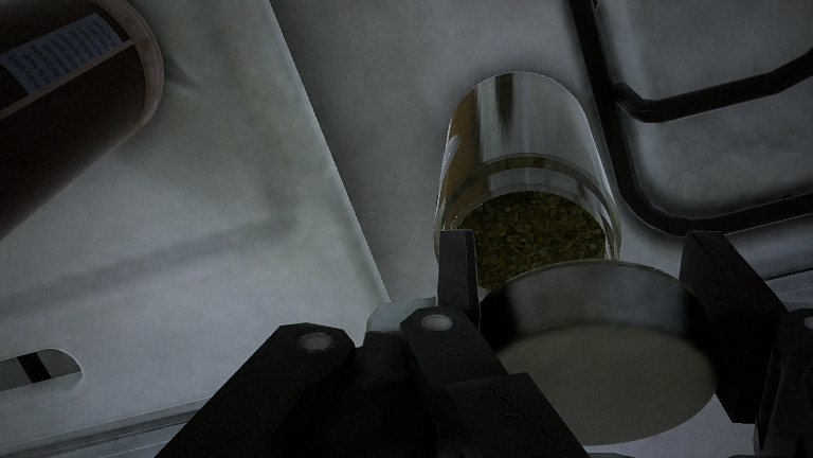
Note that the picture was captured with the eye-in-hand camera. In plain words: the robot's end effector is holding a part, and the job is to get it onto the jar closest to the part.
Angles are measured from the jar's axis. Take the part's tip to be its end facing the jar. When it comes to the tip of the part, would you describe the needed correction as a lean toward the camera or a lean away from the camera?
Away

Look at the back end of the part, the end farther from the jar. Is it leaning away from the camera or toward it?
Away

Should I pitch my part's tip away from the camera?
Yes.

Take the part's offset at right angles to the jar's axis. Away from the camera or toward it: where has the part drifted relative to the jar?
Away from it

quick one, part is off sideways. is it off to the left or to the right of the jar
to the right

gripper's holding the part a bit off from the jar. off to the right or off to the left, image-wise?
to the right

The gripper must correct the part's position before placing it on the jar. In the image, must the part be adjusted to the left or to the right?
To the left
